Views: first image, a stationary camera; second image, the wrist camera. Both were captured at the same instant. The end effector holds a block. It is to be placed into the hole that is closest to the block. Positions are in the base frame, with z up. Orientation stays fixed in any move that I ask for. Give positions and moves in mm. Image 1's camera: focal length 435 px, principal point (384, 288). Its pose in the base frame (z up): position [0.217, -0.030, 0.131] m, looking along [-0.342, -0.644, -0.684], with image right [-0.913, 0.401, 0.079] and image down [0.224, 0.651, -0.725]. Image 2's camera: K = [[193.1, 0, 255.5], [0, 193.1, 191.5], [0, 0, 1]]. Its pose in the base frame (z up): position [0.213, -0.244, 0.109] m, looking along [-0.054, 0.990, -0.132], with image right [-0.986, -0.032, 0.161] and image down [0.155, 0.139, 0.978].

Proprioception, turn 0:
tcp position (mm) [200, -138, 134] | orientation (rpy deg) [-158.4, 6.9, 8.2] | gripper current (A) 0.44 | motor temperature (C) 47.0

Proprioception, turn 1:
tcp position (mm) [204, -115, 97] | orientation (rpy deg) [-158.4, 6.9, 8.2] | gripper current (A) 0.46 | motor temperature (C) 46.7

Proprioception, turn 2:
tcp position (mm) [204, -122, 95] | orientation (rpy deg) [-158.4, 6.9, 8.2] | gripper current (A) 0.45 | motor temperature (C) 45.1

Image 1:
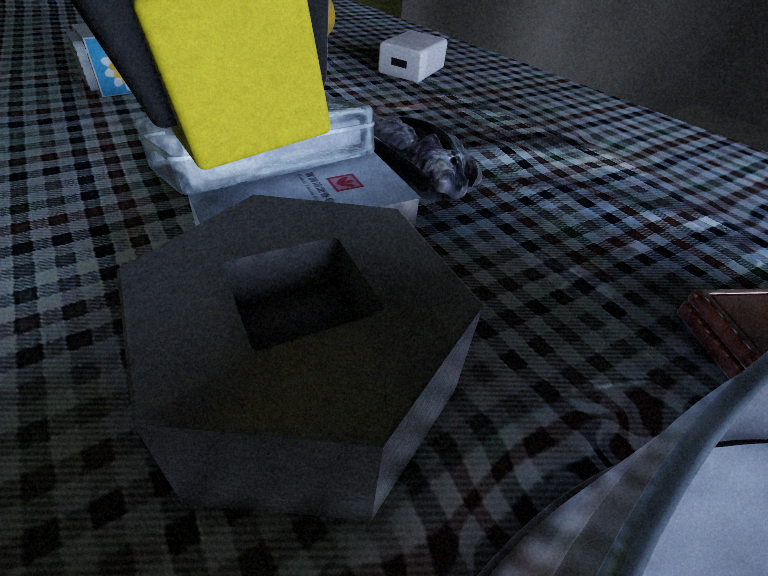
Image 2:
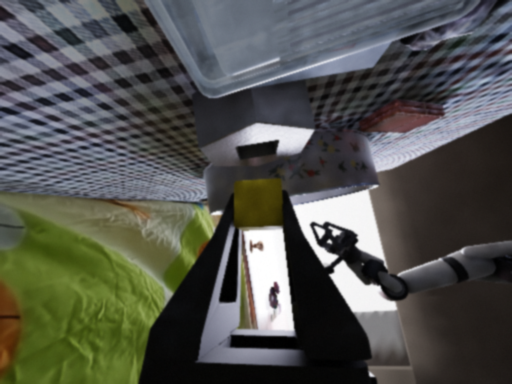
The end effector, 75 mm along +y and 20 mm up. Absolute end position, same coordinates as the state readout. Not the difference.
[204, -47, 115]
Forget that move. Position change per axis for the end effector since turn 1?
[0, -7, -2]
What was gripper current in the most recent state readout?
0.45 A
